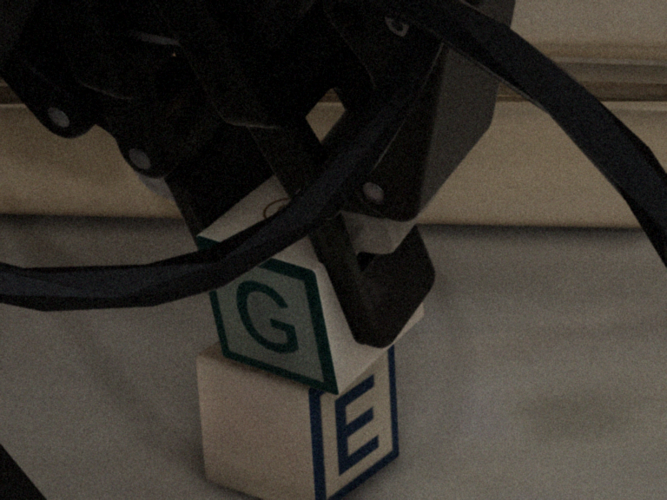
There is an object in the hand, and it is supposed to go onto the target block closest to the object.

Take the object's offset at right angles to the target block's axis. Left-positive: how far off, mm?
-6.1 mm

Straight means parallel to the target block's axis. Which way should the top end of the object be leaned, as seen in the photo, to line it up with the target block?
Right

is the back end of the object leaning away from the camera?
no

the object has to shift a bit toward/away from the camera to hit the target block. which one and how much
away, 10.4 mm

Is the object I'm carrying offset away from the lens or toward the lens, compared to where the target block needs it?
It's offset toward the lens.

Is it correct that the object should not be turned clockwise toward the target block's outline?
Yes

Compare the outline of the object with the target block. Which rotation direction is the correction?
Counterclockwise
